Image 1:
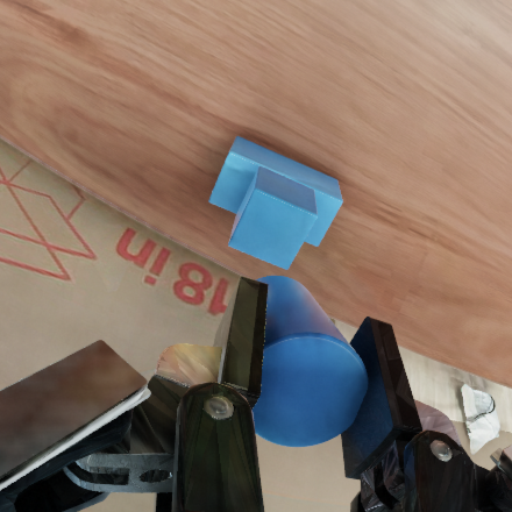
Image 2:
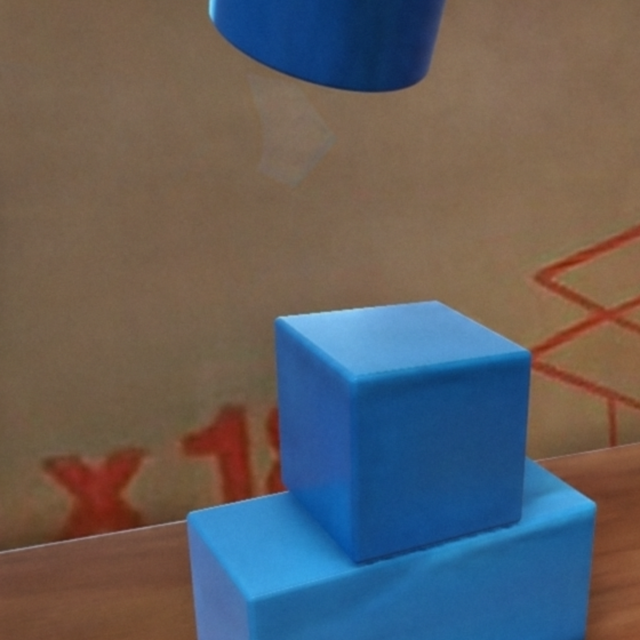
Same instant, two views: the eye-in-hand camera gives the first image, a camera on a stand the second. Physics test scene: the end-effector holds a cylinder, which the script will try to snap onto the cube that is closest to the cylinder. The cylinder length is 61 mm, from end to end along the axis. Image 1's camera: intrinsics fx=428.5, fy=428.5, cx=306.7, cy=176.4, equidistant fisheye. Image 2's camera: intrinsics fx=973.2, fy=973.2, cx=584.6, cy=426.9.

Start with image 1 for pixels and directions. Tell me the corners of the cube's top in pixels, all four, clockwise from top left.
(254, 187), (319, 216), (287, 271), (226, 246)
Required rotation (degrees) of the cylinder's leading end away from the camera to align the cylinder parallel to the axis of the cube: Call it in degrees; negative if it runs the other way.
-23
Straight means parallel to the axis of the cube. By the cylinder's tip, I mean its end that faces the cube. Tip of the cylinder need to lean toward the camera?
Yes
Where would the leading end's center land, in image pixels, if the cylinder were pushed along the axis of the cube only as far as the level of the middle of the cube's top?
(278, 256)
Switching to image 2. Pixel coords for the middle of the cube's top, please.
(400, 333)
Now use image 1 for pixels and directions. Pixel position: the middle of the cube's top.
(271, 231)
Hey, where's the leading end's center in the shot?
(274, 315)
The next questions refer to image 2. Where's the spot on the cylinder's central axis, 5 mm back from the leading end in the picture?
(328, 4)
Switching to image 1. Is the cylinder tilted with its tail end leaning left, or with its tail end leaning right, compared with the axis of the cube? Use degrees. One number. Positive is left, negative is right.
-6
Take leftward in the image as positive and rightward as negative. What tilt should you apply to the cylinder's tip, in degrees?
-6°
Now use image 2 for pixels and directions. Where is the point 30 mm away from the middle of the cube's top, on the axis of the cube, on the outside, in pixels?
(402, 128)
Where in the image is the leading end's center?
(322, 39)
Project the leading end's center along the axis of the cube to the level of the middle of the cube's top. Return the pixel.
(328, 320)
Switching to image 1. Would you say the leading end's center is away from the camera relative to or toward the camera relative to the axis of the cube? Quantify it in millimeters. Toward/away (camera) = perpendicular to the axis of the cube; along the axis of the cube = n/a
away, 11.8 mm
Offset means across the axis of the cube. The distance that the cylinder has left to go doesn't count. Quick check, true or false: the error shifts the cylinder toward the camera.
False
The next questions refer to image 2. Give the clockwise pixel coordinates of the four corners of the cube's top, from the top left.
(270, 316), (438, 298), (535, 351), (351, 378)
